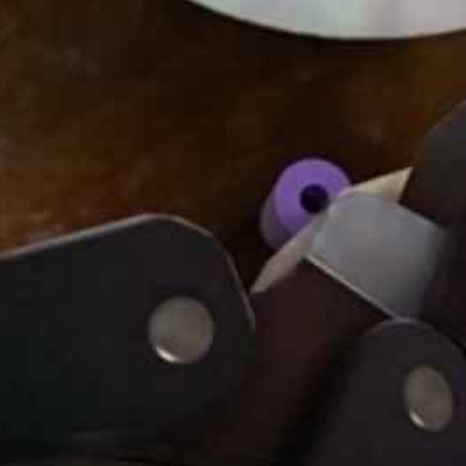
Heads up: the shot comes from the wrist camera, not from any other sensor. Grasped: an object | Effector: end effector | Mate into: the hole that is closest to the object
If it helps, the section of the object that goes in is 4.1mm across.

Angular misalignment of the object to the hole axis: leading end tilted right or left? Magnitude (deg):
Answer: 6 degrees left
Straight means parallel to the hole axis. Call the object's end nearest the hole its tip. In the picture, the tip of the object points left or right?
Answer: left
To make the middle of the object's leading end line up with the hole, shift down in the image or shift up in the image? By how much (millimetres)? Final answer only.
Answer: 2 mm up
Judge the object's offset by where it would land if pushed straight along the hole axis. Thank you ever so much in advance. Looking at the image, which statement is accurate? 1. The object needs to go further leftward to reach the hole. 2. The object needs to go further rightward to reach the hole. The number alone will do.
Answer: 1
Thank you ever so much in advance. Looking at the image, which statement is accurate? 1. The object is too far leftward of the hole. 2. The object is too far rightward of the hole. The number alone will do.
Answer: 2
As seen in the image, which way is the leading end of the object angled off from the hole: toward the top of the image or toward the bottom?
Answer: top
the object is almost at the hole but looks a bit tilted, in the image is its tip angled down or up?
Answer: its tip is angled up.
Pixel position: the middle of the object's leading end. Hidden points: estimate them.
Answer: (324, 207)
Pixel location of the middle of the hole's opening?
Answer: (314, 198)
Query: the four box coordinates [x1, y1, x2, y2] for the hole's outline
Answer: [299, 184, 328, 213]
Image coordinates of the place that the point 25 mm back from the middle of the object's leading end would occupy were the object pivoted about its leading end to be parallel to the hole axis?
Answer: (343, 189)
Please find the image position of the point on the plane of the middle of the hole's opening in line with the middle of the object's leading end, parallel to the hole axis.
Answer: (323, 208)
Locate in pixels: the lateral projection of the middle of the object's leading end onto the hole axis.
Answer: (315, 197)
